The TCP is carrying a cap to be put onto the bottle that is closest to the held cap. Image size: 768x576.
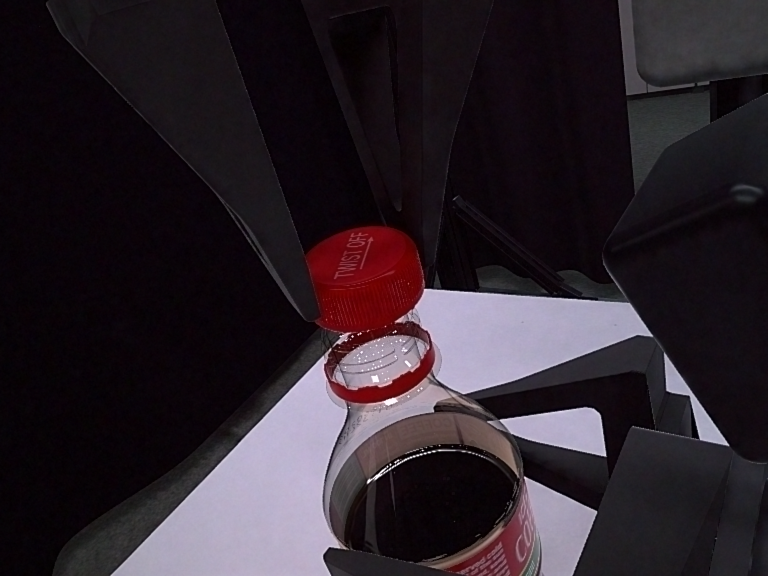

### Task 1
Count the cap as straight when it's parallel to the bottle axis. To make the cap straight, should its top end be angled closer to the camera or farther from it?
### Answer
It should be angled farther from the camera.
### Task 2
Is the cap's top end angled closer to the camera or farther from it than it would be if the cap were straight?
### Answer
It's angled closer to the camera.
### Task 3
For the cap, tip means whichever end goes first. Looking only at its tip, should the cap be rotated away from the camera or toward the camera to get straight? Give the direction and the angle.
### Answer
Toward the camera, 7°
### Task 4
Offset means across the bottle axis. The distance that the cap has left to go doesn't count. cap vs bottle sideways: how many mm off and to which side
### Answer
2.4 mm, right
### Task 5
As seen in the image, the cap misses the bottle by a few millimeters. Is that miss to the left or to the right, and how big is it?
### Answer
To the right, 2.4 mm
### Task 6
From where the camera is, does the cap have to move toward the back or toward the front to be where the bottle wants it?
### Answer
back
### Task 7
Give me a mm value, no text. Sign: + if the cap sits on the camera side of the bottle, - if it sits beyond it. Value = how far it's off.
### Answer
1.7
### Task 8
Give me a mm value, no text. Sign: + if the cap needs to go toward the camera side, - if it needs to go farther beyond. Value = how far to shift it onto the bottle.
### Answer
-1.7
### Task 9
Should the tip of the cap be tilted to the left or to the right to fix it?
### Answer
The tip should be tilted to the right.
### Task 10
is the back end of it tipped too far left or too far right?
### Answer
right
